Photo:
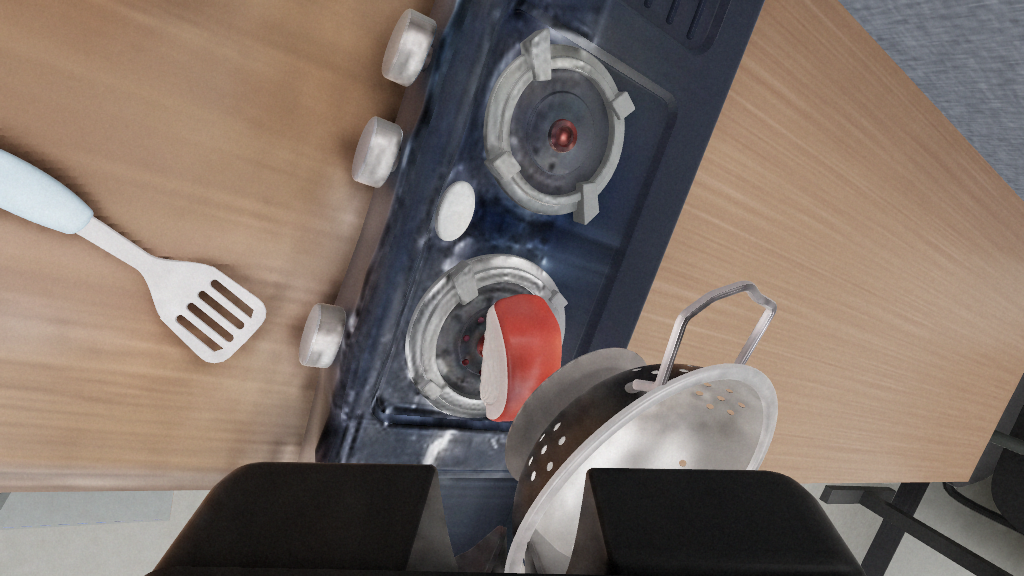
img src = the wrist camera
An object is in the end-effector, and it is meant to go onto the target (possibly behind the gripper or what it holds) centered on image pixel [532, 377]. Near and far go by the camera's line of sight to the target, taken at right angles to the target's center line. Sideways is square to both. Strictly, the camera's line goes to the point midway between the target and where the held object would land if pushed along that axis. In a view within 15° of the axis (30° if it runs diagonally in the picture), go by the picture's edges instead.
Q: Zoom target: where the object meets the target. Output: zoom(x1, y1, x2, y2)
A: zoom(390, 250, 670, 530)
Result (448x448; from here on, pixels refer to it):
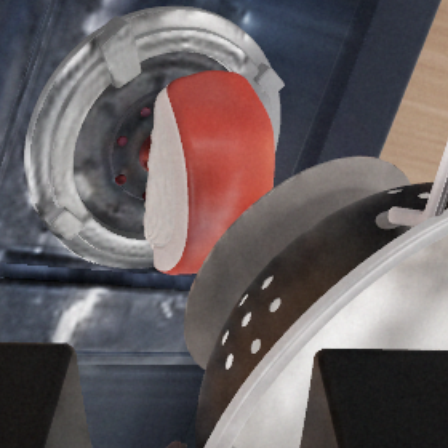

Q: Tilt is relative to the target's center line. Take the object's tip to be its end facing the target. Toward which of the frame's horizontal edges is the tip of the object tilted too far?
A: Toward the top edge

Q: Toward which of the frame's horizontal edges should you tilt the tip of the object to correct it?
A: Toward the bottom edge

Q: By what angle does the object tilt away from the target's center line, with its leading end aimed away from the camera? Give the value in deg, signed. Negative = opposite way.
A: -9.2

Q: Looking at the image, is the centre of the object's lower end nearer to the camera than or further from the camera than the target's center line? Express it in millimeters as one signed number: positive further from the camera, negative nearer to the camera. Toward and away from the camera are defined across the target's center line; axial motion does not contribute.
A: -5.6

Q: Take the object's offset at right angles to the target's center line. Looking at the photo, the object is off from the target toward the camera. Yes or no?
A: Yes

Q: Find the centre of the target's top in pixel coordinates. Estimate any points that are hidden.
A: (228, 203)

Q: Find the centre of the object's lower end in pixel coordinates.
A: (304, 271)

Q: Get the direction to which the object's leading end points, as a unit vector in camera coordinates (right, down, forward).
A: [-0.47, -0.47, 0.75]

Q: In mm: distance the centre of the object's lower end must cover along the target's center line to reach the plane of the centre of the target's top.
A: 40.2 mm

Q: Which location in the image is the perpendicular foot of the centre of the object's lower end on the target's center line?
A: (318, 281)

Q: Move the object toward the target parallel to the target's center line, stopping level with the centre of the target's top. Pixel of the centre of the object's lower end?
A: (215, 193)

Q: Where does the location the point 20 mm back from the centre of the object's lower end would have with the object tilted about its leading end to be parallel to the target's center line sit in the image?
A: (363, 321)
